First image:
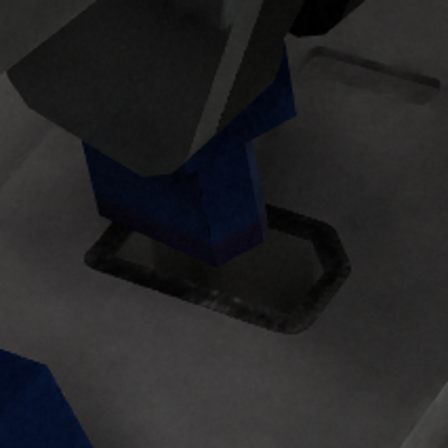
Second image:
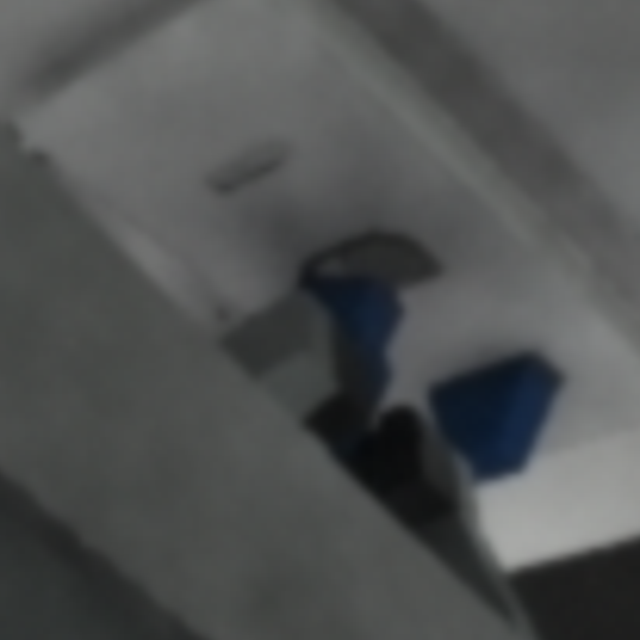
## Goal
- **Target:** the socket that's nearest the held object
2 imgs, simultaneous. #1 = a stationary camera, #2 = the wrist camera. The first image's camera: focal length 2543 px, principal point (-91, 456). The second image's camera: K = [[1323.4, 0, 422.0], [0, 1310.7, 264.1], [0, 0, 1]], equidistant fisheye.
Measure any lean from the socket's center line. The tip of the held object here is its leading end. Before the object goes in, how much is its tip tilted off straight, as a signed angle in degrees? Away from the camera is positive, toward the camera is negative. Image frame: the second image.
-2°
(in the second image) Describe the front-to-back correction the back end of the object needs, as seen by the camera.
Leaning toward the camera
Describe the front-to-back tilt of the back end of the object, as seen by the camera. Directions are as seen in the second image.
Leaning away from the camera
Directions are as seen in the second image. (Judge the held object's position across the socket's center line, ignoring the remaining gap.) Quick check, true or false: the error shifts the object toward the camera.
False
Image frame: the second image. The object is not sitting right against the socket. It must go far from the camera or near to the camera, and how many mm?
Near to the camera, by 2.6 mm.
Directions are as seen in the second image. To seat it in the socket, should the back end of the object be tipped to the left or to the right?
right
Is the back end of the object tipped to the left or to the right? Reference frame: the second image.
left
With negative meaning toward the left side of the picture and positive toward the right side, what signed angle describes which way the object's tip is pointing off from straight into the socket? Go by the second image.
+14°
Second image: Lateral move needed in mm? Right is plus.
2.1 mm
